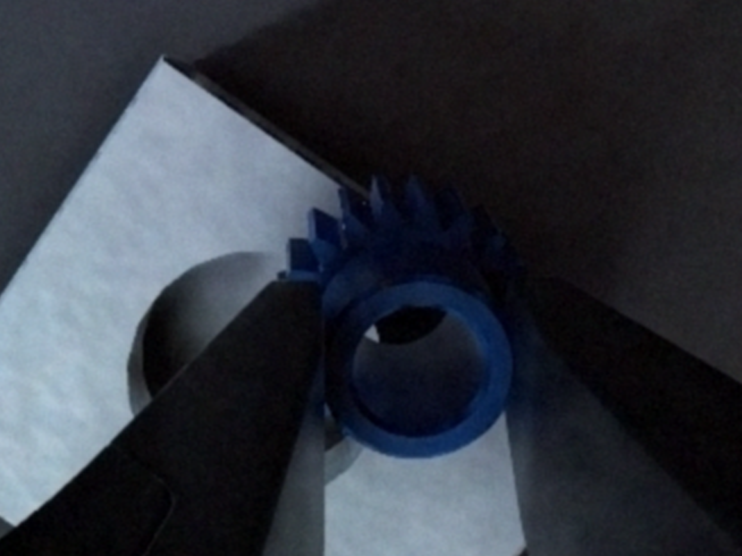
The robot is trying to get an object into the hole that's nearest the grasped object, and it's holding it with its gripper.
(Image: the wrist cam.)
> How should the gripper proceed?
Tilt the object's tail end 10° toward the top of the picture, pivoting on its leading end. Shift the object 13 mm to the left and 9 mm toward the bottom of the picture. Then push it straight in.
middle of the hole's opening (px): x=256, y=380
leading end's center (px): x=396, y=291
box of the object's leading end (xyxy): [276, 173, 517, 403]
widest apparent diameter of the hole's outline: 259 px
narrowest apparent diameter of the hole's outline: 252 px
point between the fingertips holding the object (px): x=395, y=338
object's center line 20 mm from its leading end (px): x=416, y=370
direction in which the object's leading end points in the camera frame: [-0.01, -0.33, 0.94]
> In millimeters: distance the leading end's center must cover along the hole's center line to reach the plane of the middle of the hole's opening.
Hard to tell when looking along the axis: about 0 to 9 mm. A side view would settle it.
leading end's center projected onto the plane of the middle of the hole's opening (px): x=394, y=286
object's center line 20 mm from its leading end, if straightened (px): x=413, y=326
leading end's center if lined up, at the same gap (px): x=255, y=388
